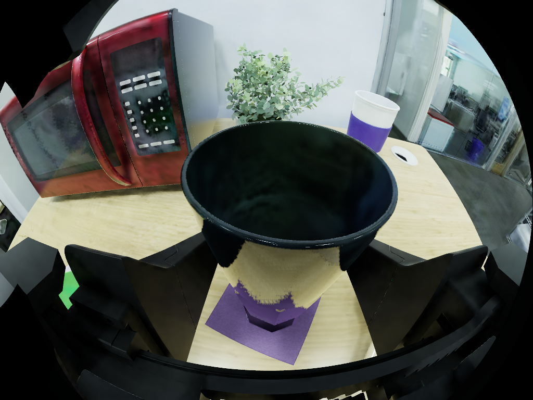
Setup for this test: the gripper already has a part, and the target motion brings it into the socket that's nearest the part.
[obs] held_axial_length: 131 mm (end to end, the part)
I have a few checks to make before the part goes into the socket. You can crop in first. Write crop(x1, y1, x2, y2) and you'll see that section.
crop(150, 100, 430, 380)
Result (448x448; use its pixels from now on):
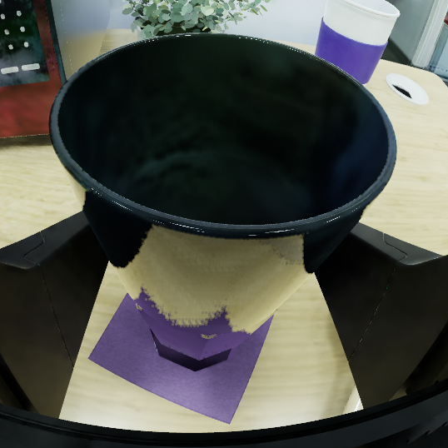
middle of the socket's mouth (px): (196, 323)
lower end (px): (199, 313)
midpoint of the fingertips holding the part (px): (204, 217)
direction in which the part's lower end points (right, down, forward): [-0.02, 0.74, 0.67]
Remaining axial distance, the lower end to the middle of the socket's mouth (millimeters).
Can't tell exactly from nearly end-on: about 9 to 30 mm. A side view would settle it.
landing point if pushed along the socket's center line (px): (197, 323)
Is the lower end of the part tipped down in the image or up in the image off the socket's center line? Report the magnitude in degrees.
down, 6°
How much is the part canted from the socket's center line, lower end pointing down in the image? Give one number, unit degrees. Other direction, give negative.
6
